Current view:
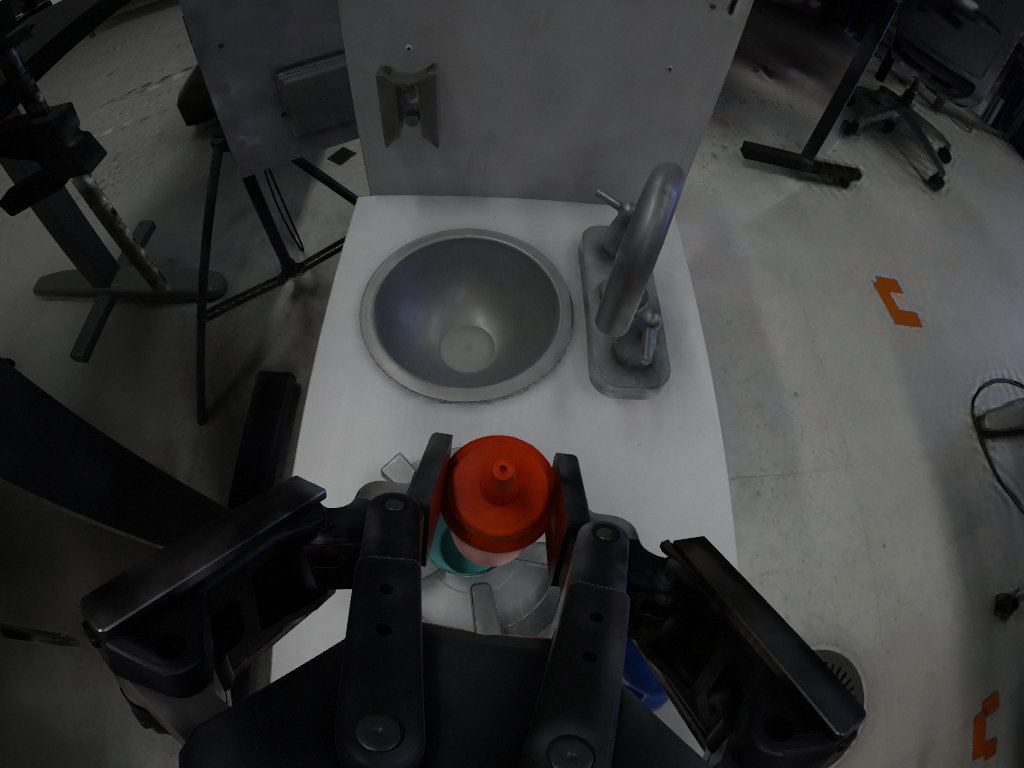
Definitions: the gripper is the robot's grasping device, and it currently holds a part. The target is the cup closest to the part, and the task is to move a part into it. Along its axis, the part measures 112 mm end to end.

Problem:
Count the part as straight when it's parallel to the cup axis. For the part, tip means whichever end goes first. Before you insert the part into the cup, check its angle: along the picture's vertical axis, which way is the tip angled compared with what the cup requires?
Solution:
Up
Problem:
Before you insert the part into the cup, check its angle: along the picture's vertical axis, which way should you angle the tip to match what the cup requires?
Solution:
Down
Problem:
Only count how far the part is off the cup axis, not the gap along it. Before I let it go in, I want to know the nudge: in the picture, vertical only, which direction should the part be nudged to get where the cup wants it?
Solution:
Up
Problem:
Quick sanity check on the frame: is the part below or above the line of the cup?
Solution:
Below
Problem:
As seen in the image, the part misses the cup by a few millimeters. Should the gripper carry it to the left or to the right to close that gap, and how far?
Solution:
To the left, 11 mm
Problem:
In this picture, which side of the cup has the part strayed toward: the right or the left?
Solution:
It has strayed toward the right.
